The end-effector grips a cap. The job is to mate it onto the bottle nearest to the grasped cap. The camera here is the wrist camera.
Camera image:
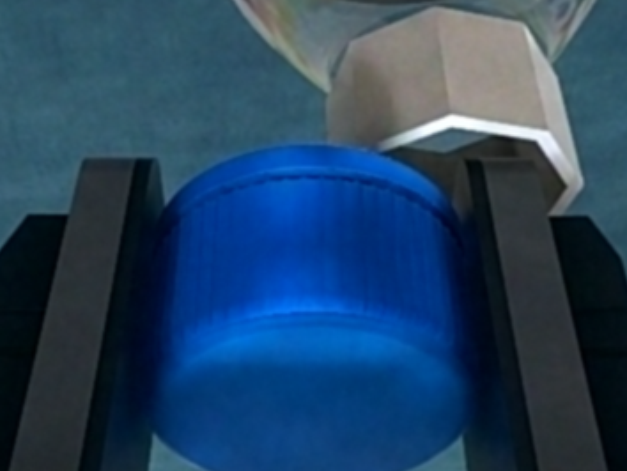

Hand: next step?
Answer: Tilt the cap's back end 5 deg further from the camera, pivoting on its leading end. Move the cap 15.0 mm to the right and 1.3 mm nearer to the camera. Then push it straight on.

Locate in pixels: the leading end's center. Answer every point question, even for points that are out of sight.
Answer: (308, 250)

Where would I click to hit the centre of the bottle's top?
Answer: (454, 197)

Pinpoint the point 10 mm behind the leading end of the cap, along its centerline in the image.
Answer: (309, 336)

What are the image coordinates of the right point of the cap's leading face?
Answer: (463, 239)

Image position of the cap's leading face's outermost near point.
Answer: (291, 143)

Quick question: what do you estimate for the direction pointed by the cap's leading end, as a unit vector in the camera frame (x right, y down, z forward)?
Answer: [-0.02, -0.66, 0.75]

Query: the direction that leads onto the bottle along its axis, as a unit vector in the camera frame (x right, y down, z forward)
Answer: [-0.02, -0.72, 0.69]

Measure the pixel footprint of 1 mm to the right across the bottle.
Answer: 10.0

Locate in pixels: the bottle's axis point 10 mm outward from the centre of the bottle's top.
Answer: (467, 283)

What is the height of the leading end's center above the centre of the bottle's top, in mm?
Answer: 4.2

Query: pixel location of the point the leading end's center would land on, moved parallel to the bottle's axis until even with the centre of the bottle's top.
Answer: (307, 215)

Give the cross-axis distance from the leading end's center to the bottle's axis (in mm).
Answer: 15.0
